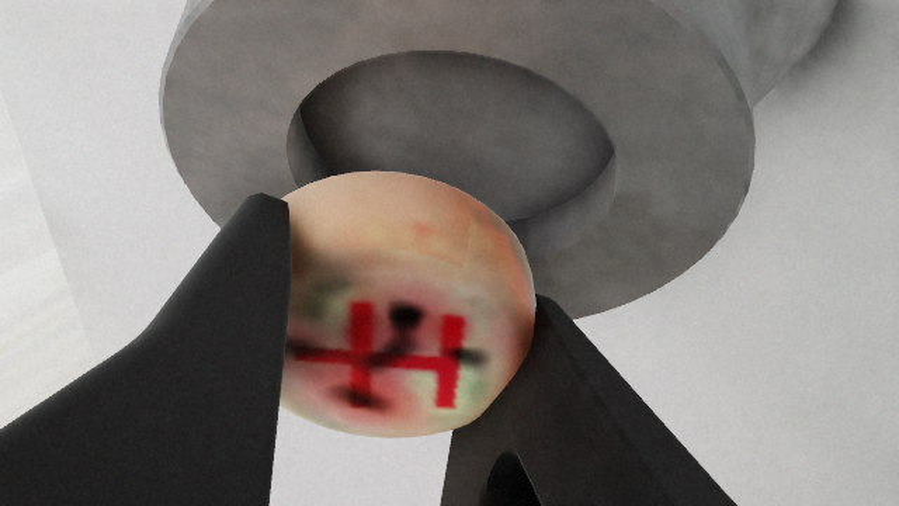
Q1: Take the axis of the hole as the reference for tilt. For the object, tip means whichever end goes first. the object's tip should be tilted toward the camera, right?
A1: yes
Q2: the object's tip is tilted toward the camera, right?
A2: no
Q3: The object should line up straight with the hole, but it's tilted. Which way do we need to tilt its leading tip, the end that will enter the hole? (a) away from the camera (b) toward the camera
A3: b
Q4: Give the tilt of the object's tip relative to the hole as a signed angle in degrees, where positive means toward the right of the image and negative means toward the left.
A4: -2.8°
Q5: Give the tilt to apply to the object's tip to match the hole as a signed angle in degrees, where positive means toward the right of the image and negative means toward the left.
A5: +2.8°
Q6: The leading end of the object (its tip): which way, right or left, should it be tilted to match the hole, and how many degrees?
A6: Right, 2.8°
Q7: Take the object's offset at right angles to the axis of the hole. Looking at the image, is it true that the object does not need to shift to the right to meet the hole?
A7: No
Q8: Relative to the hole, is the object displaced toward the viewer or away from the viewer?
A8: Away from the viewer
